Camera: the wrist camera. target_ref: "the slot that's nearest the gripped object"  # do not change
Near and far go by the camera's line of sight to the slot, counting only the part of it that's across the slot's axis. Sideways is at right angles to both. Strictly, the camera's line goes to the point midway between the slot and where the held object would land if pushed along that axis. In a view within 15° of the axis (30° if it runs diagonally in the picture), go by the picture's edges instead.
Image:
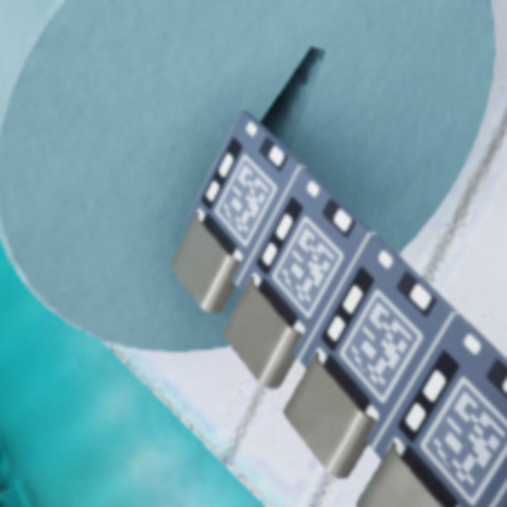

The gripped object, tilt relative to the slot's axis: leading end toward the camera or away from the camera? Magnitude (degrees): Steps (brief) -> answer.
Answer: Leading end at x=206, y=183
30 mm back along its center line: x=385, y=376
If it were straight, that would be at x=335, y=380
The difference has a component of 36.0 px away from the camera
At about 6.8 px/mm, that's 36.0 / 6.8 = 5.3 mm
Its rear end leans asin(5.3 / 30) = 10° that way, so its leading end points toward the camera
Answer: toward, 10 degrees

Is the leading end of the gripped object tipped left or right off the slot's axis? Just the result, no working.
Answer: left

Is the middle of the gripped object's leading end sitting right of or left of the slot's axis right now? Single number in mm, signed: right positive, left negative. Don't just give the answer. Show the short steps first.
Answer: Leading end at x=206, y=183, slot at x=274, y=135
Gap along the axis ≈ 3.1 mm
Pushed straight in, it lands at x=197, y=168
Its miss has a component of 82.0 px left
Scale that way ≈ 8.61 px/mm
Offset = 82.0 / 8.61 = 9.5 mm
Answer: -9.5
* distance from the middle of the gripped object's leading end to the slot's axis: 10.0 mm
